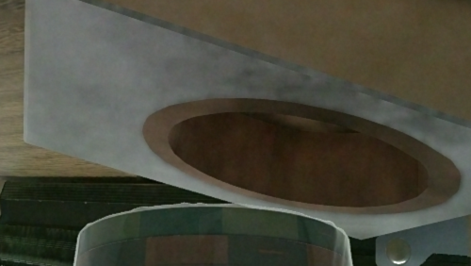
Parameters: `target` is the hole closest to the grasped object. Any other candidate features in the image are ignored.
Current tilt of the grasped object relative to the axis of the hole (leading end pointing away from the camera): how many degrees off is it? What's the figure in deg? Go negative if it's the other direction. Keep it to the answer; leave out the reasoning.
3
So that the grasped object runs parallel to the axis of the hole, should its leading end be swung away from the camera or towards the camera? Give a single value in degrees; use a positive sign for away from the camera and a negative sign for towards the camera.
-3
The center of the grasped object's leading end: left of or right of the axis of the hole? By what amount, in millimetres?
10.8 mm left
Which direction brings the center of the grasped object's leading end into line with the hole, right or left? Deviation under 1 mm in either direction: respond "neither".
Right
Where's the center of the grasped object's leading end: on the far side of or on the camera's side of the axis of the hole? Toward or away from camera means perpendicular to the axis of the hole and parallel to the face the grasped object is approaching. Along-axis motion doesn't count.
Camera's side
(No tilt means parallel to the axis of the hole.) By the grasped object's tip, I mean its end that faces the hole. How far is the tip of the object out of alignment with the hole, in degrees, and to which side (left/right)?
11 degrees, left
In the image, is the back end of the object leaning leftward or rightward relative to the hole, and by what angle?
Rightward, 11°
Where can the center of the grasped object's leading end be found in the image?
(213,238)
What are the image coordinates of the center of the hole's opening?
(292,166)
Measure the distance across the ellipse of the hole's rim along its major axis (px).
264
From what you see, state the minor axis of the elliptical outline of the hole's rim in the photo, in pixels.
84
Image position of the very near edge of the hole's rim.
(308,118)
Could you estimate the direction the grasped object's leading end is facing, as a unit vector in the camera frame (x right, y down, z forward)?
[0.01, -0.80, 0.59]
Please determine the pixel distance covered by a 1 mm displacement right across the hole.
6.0
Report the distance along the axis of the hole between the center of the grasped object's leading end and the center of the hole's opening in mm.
14.4 mm
